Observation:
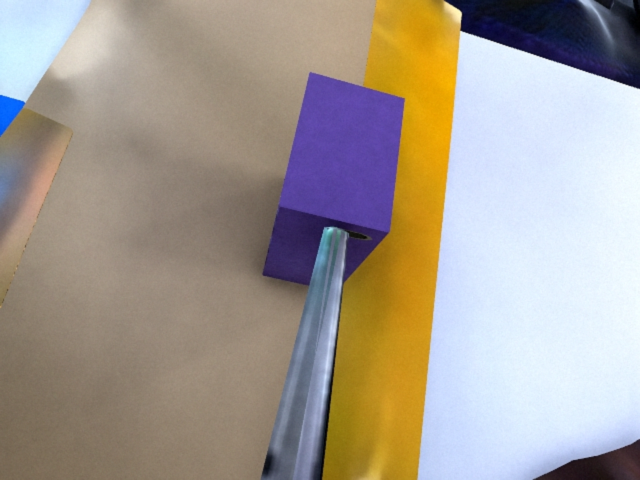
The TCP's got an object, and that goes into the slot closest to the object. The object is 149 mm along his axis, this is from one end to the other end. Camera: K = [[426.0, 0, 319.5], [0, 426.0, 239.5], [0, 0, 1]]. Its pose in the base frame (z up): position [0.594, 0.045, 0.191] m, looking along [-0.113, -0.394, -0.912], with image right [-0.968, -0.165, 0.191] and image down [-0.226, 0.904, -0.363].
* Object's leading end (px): (337, 228)
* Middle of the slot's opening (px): (349, 233)
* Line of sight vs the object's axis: 65 deg
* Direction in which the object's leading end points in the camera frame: [0.18, -0.90, 0.40]
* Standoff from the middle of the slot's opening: 1.8 mm
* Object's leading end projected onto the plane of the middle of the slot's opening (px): (337, 223)
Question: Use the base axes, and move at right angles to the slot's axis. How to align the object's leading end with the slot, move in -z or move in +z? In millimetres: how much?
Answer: 5.6 mm -z
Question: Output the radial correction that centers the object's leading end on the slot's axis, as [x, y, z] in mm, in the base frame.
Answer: [-5.1, 0.0, -5.6]
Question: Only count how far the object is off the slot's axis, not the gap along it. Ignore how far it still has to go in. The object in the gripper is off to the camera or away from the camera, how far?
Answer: To the camera, 6.4 mm.
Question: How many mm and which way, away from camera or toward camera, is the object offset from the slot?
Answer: 6.4 mm toward the camera.
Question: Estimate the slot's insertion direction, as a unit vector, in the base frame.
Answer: [0.00, -1.00, 0.00]
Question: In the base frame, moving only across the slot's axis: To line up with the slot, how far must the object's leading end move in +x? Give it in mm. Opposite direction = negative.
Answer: -5.1
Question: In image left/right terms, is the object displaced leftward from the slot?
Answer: Yes
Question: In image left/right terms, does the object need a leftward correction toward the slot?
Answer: No
